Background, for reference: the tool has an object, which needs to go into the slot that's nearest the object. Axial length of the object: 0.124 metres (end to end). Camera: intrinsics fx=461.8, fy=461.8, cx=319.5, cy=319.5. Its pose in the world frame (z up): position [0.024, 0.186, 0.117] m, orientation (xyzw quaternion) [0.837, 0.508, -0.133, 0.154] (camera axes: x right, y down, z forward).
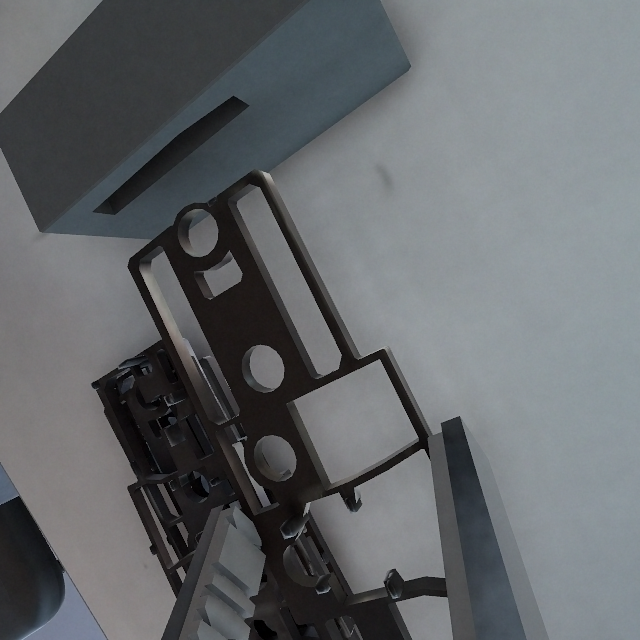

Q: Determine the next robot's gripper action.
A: It's lined up and straight, so guide it straight in.

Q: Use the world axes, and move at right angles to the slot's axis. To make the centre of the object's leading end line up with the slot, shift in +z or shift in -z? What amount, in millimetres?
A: 0.0 mm

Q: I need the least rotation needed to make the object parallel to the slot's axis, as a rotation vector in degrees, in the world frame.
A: [0, 0, 0]

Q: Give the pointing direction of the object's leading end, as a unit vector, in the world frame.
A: [-1.00, 0.00, 0.00]
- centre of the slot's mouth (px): [164, 160]
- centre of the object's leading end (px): [187, 209]
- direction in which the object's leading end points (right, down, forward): [-0.44, -0.89, 0.07]
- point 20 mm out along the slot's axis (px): [205, 244]
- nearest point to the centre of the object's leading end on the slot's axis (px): [188, 208]
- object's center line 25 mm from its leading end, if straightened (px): [239, 315]
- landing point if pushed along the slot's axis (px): [163, 161]
